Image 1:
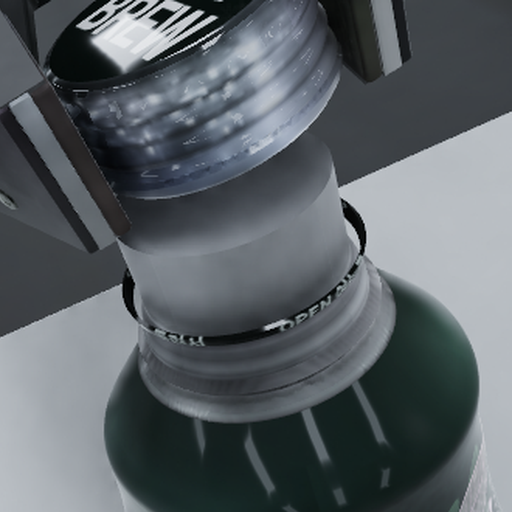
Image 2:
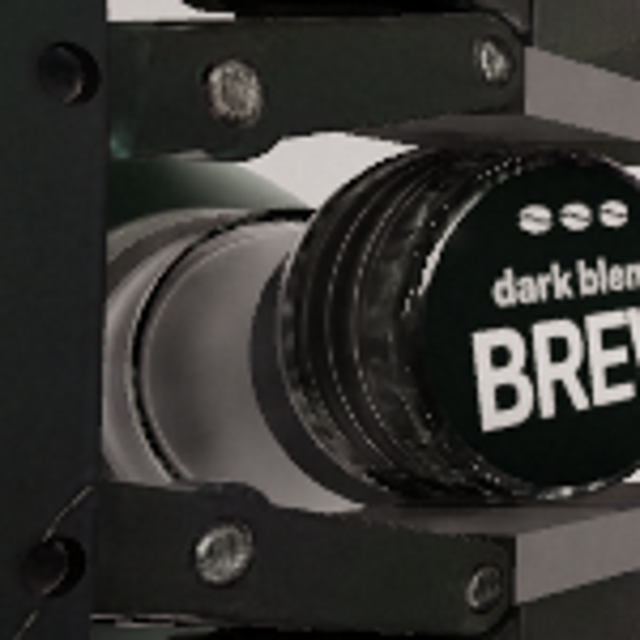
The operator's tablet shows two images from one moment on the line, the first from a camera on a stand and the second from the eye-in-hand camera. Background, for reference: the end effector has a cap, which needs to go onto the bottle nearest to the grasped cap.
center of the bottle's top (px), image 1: (217, 186)
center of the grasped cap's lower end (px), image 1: (214, 117)
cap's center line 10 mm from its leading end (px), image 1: (186, 56)
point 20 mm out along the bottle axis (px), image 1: (179, 59)
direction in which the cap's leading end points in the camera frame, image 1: [0.44, 0.66, 0.61]
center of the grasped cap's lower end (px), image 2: (452, 324)
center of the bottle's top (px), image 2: (410, 360)
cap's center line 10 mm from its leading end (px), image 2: (522, 324)
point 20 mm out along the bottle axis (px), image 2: (549, 336)
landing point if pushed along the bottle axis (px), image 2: (389, 335)
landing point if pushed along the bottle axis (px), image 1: (229, 172)
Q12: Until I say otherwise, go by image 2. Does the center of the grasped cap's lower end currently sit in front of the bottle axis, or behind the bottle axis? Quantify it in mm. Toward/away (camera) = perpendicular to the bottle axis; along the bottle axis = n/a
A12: 2 mm in front
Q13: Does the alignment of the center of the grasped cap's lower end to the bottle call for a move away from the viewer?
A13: yes
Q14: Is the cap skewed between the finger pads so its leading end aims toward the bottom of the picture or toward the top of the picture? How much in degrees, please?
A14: 0 deg
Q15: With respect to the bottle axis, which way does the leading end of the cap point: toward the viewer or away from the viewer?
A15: away
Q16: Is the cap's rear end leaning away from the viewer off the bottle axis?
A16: no
